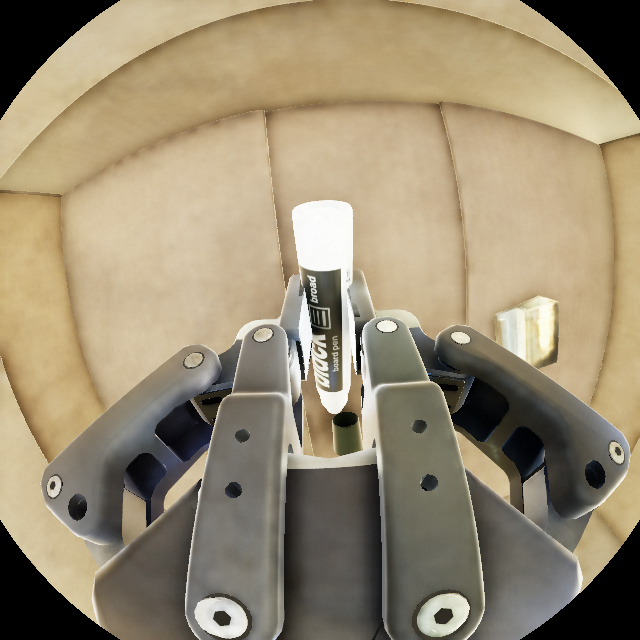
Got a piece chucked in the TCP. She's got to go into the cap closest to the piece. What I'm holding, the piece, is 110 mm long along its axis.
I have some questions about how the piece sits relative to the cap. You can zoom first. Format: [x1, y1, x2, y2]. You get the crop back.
[260, 360, 400, 500]
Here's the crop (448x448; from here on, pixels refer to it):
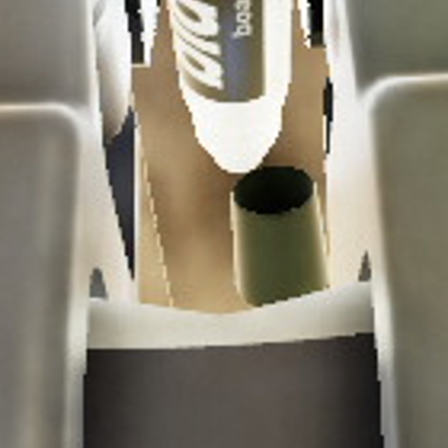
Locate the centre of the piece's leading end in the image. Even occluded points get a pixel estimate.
(238, 153)
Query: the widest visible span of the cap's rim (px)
82 px
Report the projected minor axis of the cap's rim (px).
48 px
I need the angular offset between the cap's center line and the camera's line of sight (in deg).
53°
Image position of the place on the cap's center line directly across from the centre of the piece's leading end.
(269, 160)
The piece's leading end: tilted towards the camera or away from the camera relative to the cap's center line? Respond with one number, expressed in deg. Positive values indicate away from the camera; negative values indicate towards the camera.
25
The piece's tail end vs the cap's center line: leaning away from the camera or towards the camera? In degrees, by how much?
towards, 25°
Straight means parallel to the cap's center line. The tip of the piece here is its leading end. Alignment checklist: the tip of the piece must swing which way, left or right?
right
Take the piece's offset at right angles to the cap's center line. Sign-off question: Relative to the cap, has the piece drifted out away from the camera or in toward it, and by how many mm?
Out away from the camera, 3.4 mm
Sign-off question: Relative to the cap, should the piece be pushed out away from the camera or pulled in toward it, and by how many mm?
In toward the camera, 3.4 mm
